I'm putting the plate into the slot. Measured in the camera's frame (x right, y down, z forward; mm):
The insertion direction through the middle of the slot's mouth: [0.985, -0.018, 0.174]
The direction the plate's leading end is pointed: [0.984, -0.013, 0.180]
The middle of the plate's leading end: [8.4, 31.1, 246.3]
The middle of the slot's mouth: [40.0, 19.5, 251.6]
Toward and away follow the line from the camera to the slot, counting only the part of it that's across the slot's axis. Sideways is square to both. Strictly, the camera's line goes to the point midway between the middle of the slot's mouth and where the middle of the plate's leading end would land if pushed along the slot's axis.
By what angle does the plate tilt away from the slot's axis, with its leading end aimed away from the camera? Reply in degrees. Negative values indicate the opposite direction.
0

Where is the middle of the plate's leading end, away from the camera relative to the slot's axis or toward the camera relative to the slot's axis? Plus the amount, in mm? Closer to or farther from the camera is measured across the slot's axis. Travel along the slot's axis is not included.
1.5 mm away

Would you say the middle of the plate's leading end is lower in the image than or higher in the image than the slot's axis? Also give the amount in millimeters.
10.9 mm lower

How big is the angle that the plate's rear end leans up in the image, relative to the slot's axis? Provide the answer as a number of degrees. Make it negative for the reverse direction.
0
